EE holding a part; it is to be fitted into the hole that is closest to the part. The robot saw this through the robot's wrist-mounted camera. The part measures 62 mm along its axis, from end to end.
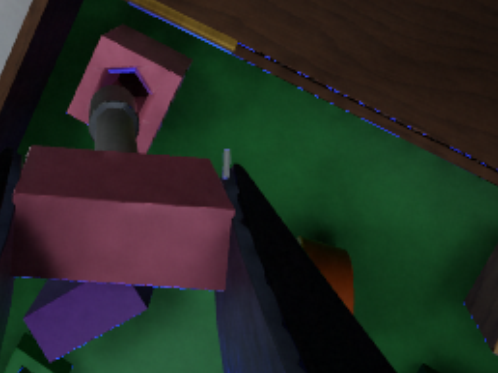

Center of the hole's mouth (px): [122, 95]
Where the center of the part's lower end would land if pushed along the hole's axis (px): [133, 85]
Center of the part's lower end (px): [112, 107]

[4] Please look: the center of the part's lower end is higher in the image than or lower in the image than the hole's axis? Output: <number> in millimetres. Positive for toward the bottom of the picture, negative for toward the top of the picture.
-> -3.3

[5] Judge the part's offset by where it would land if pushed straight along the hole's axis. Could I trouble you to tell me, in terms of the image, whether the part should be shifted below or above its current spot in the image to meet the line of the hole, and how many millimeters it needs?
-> Below, 3.3 mm
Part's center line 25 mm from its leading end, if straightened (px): [81, 141]

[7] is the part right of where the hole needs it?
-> yes

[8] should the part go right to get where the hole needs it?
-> no
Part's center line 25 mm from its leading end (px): [115, 143]
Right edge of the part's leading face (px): [136, 107]
